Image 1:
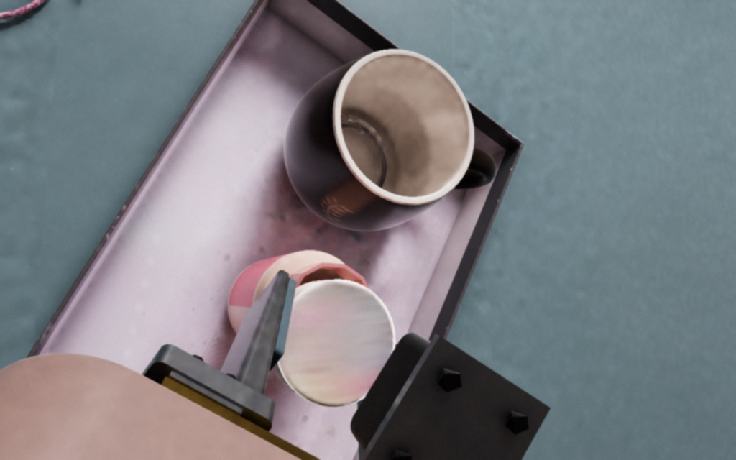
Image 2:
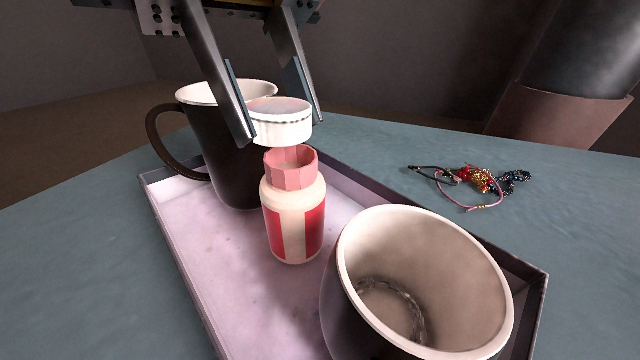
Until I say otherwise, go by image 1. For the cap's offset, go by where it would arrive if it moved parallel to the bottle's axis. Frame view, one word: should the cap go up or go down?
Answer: up
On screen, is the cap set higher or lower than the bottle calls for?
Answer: lower
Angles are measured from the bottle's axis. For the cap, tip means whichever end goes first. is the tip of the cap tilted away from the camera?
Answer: yes
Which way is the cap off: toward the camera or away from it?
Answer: Toward the camera, 6 mm.
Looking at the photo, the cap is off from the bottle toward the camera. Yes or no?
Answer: Yes
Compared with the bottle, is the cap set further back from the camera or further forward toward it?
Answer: Further forward
